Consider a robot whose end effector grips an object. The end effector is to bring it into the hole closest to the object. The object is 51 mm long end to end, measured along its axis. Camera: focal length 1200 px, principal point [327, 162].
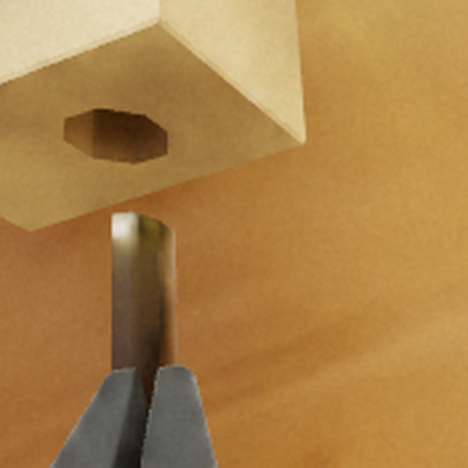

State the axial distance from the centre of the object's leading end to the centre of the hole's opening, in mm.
12.3 mm
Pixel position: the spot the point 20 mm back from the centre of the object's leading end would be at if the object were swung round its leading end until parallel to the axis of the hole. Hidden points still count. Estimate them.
[144, 382]
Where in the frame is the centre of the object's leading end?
[143, 223]
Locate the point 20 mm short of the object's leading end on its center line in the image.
[144, 380]
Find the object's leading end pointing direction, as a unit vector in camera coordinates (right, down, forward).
[-0.08, -0.87, 0.49]
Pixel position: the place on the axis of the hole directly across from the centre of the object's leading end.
[117, 225]
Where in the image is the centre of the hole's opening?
[117, 137]
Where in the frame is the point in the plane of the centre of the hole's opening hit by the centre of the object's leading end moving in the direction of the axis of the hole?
[143, 136]
